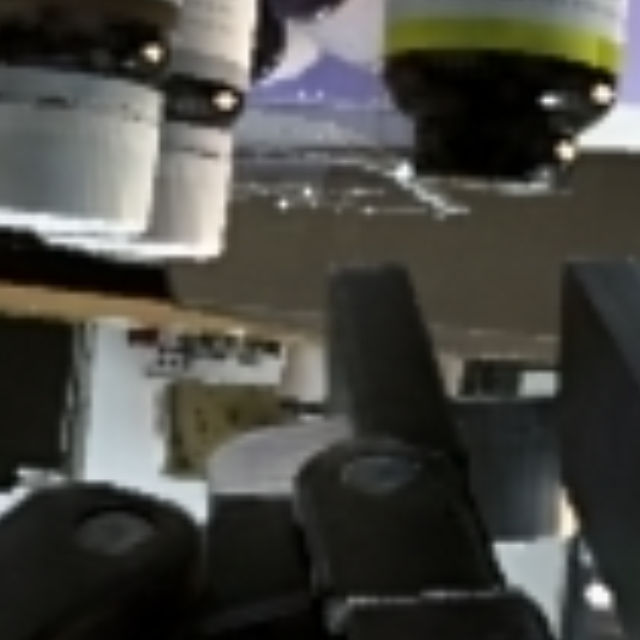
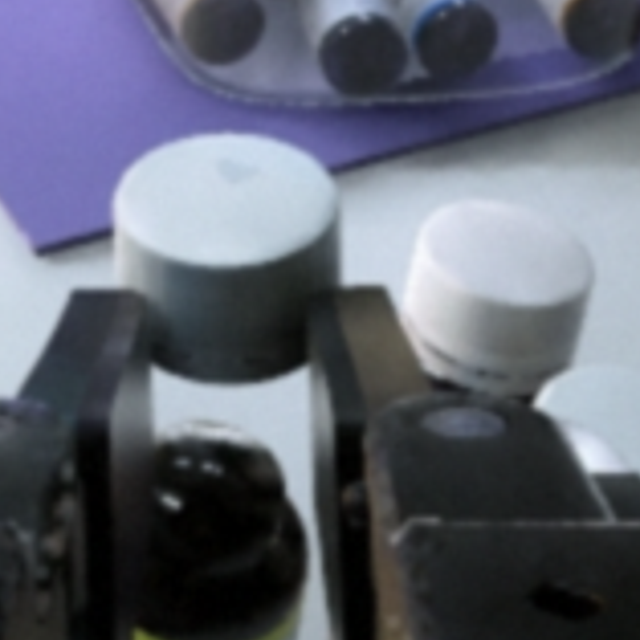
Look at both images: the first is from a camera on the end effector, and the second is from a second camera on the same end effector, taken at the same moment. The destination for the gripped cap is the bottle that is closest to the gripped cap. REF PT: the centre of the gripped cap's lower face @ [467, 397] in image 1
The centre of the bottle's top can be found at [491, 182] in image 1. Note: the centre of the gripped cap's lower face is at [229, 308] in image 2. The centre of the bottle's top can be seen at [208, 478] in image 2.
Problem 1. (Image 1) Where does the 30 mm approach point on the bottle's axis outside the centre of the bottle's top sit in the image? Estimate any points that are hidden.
[462, 490]
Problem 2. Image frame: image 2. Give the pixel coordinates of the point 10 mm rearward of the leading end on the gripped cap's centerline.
[226, 226]
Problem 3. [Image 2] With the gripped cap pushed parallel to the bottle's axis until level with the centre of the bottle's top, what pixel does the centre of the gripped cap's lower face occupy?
[209, 464]
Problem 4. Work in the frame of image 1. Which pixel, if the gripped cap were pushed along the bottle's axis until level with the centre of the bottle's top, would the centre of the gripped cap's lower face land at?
[487, 184]
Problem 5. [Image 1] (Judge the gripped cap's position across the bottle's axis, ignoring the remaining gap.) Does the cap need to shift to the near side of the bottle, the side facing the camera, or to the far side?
near
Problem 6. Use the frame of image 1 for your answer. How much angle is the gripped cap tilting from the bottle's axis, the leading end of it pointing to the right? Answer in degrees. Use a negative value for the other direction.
-7
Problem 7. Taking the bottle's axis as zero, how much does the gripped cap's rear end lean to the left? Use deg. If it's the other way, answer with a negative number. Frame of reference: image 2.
+7
